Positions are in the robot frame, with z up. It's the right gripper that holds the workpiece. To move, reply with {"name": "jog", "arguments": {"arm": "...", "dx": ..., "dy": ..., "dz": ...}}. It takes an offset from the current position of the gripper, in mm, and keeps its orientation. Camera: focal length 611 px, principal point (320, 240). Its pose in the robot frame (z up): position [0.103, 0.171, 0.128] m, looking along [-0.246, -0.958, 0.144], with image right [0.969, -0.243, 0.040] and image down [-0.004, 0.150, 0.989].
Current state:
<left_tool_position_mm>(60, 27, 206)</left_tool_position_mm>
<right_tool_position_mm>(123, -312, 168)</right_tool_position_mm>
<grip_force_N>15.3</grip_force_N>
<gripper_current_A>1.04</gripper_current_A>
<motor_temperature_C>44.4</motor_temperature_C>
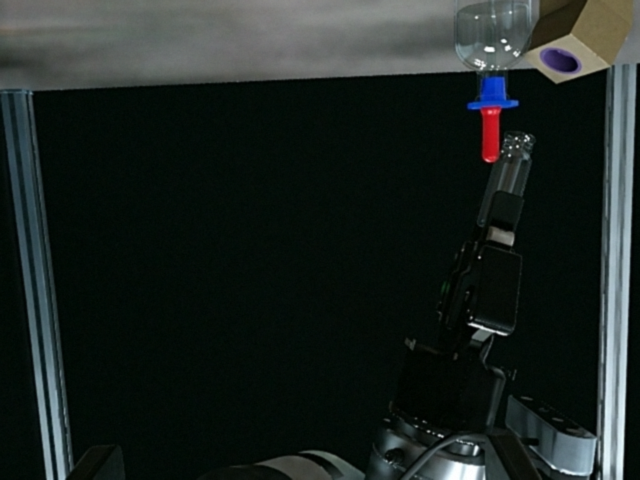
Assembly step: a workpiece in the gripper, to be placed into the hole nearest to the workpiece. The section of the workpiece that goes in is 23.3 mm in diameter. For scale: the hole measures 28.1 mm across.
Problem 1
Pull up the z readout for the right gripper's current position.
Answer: 168
